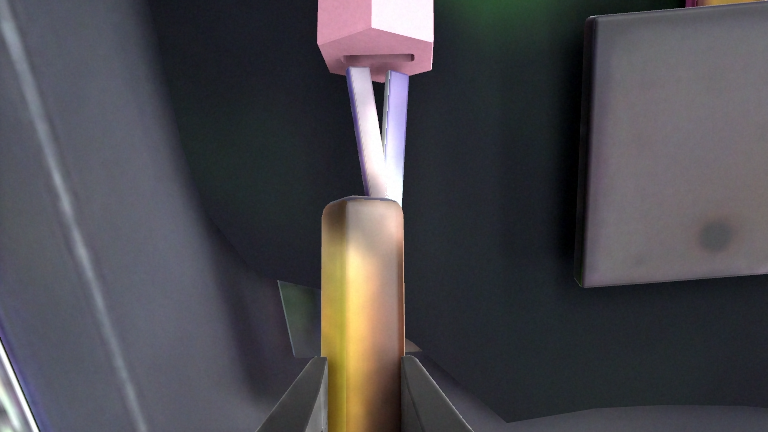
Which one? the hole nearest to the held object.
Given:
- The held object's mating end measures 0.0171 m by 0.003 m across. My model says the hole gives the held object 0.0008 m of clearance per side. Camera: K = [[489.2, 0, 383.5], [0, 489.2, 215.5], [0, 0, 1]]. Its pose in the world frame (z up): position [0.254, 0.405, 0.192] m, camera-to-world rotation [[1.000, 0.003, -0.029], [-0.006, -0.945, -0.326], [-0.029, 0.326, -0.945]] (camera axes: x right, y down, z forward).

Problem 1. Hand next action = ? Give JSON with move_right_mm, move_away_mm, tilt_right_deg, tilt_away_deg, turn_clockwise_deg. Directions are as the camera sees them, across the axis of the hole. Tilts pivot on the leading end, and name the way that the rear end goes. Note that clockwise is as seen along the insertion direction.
{"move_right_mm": -0.1, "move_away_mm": -0.4, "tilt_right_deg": 0, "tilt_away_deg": -1, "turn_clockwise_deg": -30}
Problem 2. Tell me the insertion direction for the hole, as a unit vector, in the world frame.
[0.00, 0.90, -0.44]
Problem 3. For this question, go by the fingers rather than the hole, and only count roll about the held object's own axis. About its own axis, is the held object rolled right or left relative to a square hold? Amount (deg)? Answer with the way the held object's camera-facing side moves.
24° right
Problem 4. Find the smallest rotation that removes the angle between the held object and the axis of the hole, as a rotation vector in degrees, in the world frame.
[-1, 0, 0]
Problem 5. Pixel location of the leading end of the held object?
(378, 68)
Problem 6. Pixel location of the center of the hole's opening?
(377, 58)
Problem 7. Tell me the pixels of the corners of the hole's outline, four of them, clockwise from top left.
(339, 55), (414, 53), (414, 61), (342, 63)
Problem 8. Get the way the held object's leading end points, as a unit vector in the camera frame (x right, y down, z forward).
[0.00, -0.99, 0.11]
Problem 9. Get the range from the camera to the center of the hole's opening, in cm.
13.1 cm
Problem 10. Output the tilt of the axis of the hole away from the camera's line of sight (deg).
65
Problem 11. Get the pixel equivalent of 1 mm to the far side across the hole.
1.7
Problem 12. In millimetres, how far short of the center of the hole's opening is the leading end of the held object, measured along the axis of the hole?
2.5 mm
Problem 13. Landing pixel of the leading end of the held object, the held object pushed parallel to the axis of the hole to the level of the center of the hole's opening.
(378, 59)
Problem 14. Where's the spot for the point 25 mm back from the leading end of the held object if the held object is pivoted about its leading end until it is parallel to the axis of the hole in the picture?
(377, 164)
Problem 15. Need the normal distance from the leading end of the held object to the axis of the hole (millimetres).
0.5
